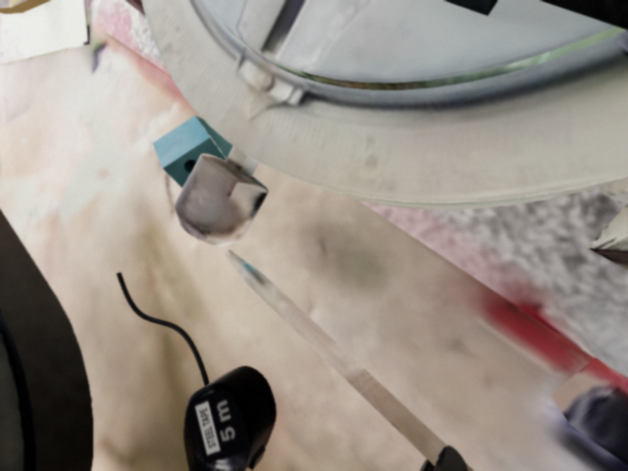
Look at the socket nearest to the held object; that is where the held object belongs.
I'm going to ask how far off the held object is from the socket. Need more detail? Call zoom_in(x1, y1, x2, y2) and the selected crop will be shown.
zoom_in(130, 120, 340, 330)
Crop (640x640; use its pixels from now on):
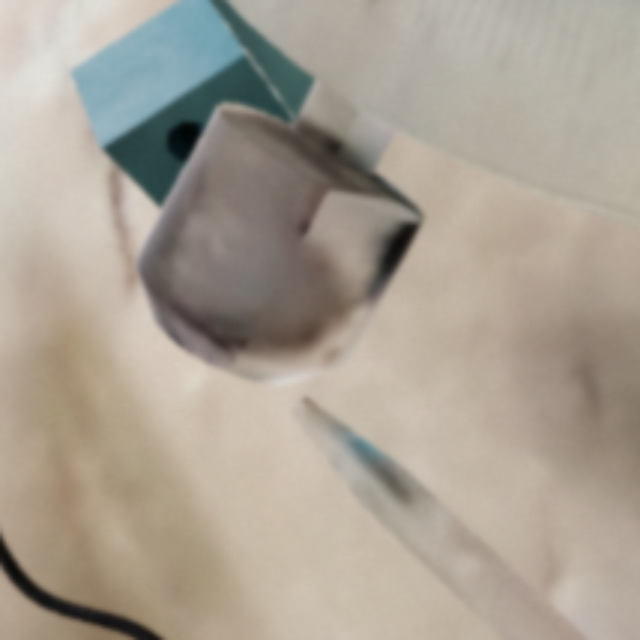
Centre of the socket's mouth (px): (189, 141)
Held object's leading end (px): (300, 406)
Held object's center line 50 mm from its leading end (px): (522, 617)
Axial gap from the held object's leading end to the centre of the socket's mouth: 81 mm
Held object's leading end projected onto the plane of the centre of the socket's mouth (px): (181, 162)

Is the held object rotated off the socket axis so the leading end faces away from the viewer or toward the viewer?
Toward

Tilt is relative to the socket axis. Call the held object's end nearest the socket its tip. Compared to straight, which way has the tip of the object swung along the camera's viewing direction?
Toward the camera

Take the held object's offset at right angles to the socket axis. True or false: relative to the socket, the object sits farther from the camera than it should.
True

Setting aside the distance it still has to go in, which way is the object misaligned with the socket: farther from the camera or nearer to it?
Farther

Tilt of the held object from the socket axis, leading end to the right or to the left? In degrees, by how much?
Left, 17.3 degrees
